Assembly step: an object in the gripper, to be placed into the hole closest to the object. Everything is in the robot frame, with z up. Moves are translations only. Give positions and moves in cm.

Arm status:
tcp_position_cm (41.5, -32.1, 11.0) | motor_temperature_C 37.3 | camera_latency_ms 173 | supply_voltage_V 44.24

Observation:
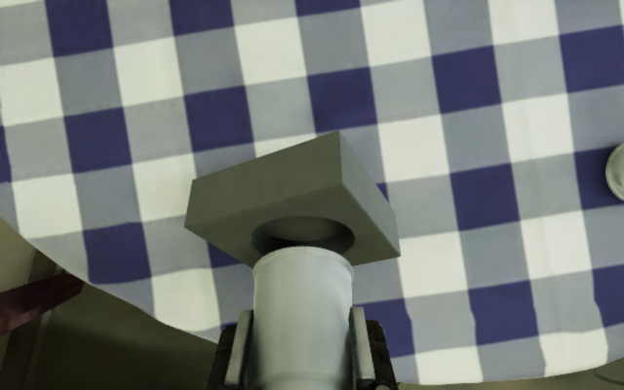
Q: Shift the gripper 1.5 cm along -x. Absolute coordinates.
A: (40.0, -32.1, 11.0)
